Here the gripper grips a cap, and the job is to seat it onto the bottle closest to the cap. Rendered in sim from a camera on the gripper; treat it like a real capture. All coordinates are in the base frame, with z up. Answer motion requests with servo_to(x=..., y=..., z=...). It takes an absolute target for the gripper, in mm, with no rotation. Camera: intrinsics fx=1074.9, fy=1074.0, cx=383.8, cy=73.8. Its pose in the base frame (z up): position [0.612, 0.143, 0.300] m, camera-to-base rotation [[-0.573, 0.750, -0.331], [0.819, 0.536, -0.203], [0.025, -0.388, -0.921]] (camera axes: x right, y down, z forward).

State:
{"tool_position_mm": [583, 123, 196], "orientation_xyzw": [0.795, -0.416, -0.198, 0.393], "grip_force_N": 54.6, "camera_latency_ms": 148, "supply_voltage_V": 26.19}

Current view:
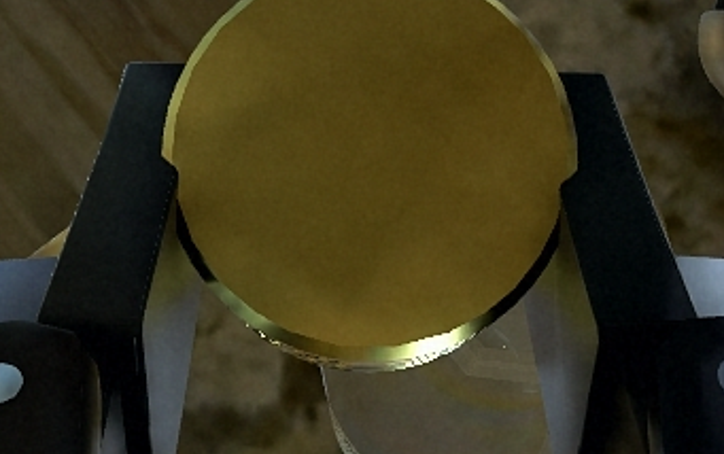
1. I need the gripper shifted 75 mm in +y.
servo_to(x=583, y=198, z=196)
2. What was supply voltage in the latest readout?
26.19 V
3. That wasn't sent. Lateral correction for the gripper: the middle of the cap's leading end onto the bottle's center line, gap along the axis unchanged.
servo_to(x=572, y=139, z=196)
